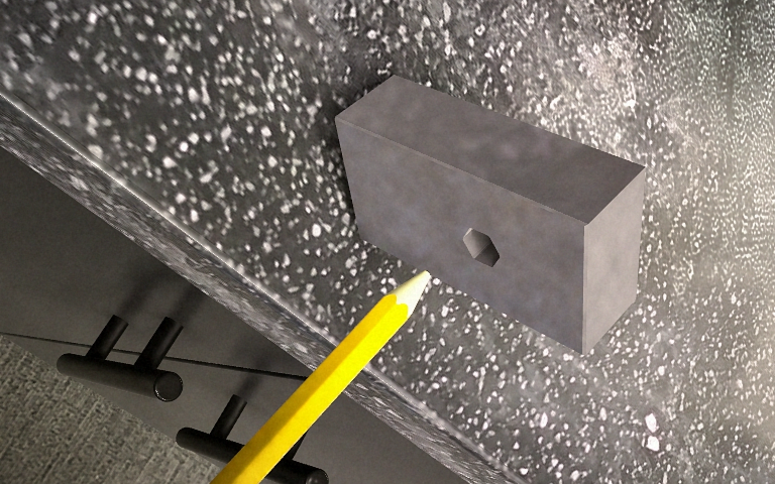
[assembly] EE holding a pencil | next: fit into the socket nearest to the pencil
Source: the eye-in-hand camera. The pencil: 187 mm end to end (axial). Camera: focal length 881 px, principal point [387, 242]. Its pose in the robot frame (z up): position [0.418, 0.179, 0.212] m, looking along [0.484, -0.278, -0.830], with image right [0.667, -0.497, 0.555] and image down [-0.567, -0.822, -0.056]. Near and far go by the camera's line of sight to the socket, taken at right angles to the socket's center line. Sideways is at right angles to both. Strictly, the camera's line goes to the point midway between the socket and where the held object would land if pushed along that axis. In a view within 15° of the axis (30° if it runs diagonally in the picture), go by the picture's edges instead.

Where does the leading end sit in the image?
[428, 272]

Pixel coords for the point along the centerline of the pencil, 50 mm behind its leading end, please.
[269, 445]

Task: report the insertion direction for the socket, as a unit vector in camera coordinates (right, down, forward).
[0.67, -0.57, 0.48]

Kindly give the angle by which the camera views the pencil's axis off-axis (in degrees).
68°

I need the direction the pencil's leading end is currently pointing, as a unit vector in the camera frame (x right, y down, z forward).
[0.64, -0.67, 0.37]

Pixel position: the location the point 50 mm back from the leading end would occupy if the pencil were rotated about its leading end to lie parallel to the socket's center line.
[259, 424]

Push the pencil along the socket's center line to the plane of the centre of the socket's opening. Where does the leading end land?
[470, 234]

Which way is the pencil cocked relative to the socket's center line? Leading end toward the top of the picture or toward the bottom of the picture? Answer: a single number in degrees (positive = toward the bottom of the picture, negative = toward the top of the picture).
-5

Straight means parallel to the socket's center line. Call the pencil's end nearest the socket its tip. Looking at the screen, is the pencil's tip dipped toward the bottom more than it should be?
No

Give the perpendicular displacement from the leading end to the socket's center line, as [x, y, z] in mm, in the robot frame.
[0.0, -3.8, 1.1]

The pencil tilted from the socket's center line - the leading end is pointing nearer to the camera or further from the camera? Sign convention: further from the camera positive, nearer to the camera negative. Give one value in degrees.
-8

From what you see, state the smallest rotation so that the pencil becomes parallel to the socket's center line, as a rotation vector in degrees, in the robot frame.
[0, 5, -7]

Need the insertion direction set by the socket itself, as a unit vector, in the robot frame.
[1.00, 0.00, 0.00]
